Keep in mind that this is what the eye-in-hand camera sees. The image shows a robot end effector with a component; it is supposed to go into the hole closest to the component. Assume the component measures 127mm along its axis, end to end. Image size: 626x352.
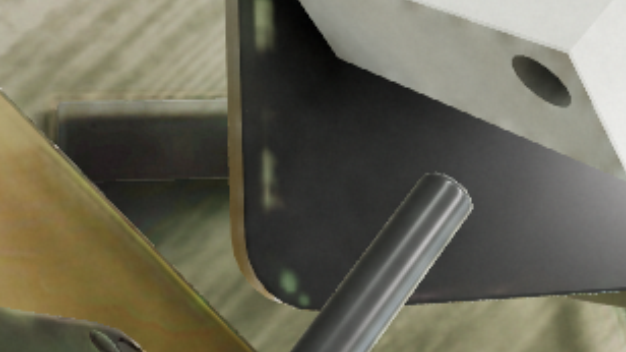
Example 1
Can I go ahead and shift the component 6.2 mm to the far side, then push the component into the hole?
Not yet. Swing the component's back end 3.5 degrees left and 7.6 degrees to the far side, pivoting on its leading end. Then make that move, and slide it straight in.

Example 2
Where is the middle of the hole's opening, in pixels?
(541, 81)

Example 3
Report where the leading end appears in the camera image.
(450, 187)

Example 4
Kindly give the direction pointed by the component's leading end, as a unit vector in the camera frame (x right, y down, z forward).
[0.59, -0.70, 0.40]

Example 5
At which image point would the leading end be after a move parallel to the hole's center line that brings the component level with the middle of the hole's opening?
(548, 71)
